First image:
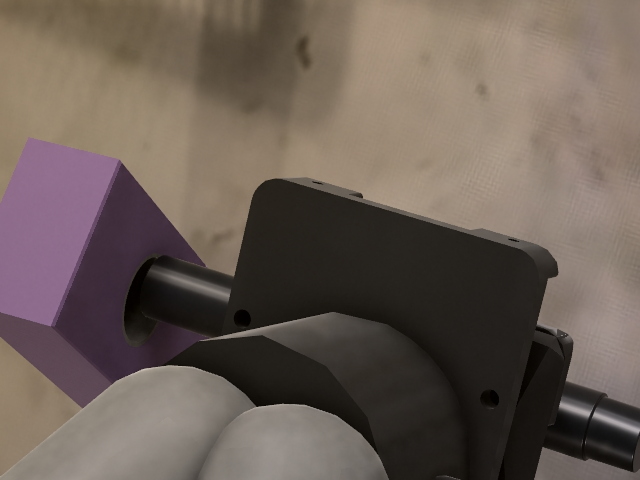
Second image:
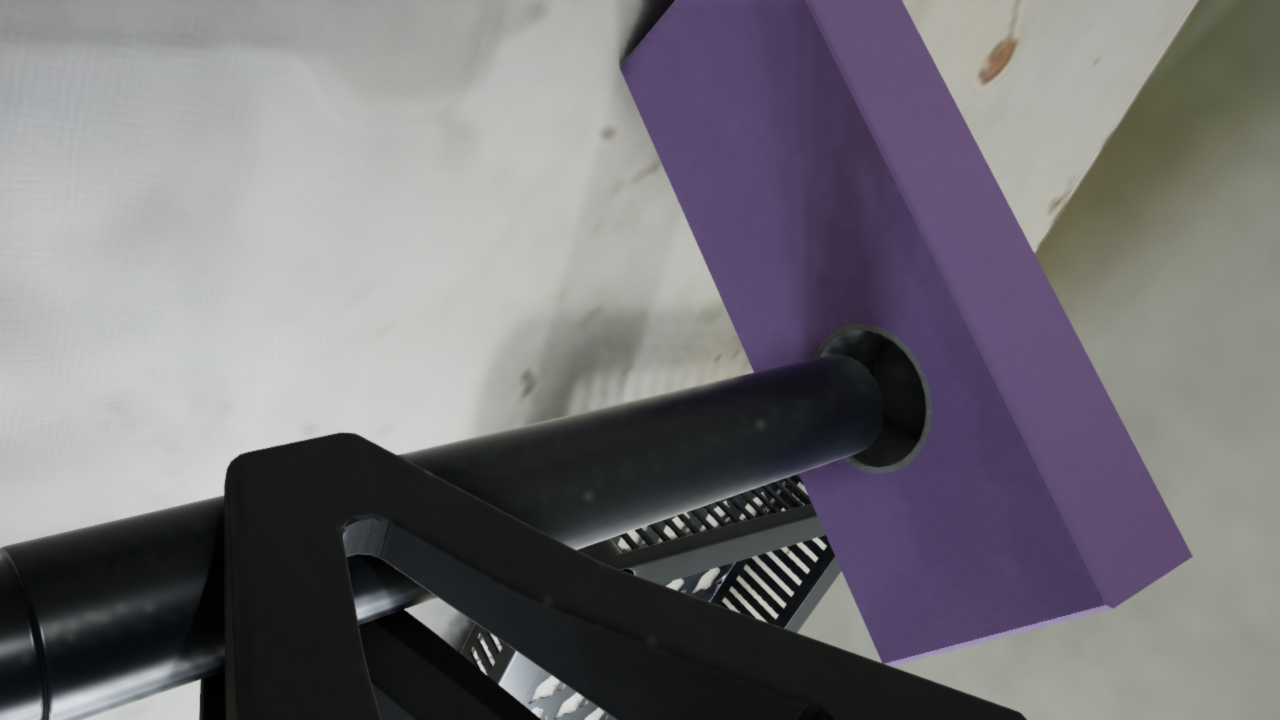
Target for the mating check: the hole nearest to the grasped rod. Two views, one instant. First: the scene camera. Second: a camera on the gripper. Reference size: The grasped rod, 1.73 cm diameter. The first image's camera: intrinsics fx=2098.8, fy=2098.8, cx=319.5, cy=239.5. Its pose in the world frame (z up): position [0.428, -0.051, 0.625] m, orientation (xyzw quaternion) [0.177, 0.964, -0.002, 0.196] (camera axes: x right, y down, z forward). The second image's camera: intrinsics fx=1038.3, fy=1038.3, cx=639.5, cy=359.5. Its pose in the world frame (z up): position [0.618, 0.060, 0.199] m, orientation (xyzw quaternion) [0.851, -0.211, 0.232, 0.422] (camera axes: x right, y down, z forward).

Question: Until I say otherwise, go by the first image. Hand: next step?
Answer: Tilt the grasped rod's back end 2.7 deg toward the top of the picture, pivoting on its leading end. Move the grasped rod 4 mm toward the bottom of the picture and 2 mm nearer to the camera. Then guide it straight in.
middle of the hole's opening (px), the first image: [145, 300]
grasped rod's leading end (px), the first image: [156, 286]
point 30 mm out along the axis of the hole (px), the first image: [247, 327]
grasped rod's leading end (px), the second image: [841, 404]
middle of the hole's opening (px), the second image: [866, 399]
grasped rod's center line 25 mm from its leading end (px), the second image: [743, 432]
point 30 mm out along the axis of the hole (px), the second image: [741, 436]
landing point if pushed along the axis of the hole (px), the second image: [844, 403]
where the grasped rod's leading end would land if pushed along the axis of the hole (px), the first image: [153, 285]
